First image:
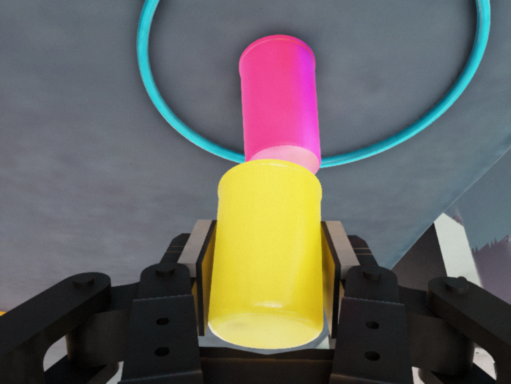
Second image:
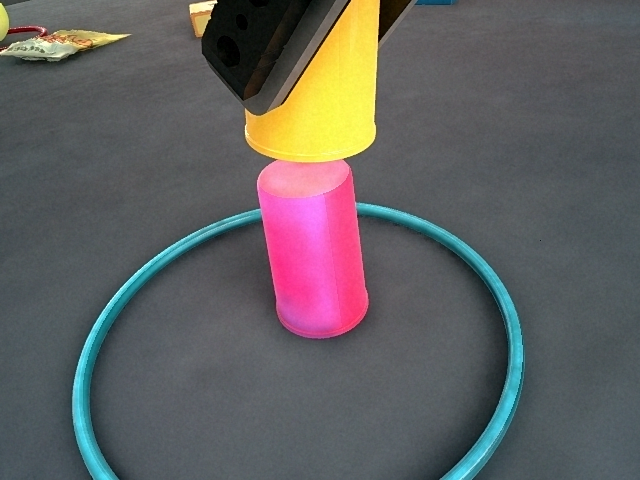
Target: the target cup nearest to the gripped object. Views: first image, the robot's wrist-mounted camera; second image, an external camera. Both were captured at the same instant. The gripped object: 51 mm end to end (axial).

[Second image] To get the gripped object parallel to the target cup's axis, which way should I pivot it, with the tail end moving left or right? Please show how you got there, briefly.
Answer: Leading end at (310, 132)
10 mm back along its center line: (309, 98)
If it were straight, that would be at (306, 98)
The difference has a component of 3.7 px right
At about 3.63 px/mm, that's 3.7 / 3.63 = 1.0 mm
Its tail end leans asin(1.0 / 10) = 6° that way, so its leading end points left
=> Left
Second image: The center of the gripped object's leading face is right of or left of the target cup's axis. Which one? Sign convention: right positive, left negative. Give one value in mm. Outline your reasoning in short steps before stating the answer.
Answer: Leading end at (310, 132), target cup at (303, 171)
Gap along the axis ≈ 10.0 mm
Pushed straight on, it lands at (314, 163)
Its miss has a component of 12.3 px right
Scale that way ≈ 3.36 px/mm
Offset = 12.3 / 3.36 = 3.7 mm
=> 3.7
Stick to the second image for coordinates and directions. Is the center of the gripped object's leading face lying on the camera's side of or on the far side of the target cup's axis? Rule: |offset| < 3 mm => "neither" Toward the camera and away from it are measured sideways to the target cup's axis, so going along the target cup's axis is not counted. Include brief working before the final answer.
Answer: The second image: leading end at (310, 132), target cup at (303, 171)
The first image: leading end at (269, 192), target cup at (283, 168)
Let g be the gap along the axis, d the offset away from the second image's camera, and s the offset to the right in the second image
s ≈ 3.7 mm
In the second image it looks 10.7 mm out along the axis: 0.88 g + 0.48 d - 0.01 s = 10.7
In the first image it looks -5.5 mm across the axis (right is positive): -0.8 d - 0.6 s = -5.5
Solving: g = 10.0 mm, d = 4.1 mm
=> Far side
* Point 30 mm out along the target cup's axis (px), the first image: (288, 242)
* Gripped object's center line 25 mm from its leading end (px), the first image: (267, 253)
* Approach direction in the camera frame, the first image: [-0.02, -0.85, 0.52]
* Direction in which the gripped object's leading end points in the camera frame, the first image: [0.05, -0.81, 0.59]
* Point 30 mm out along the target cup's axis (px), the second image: (288, 68)
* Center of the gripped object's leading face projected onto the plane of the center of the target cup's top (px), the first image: (268, 169)
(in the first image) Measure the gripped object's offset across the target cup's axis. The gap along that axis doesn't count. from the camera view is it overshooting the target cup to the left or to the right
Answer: to the left
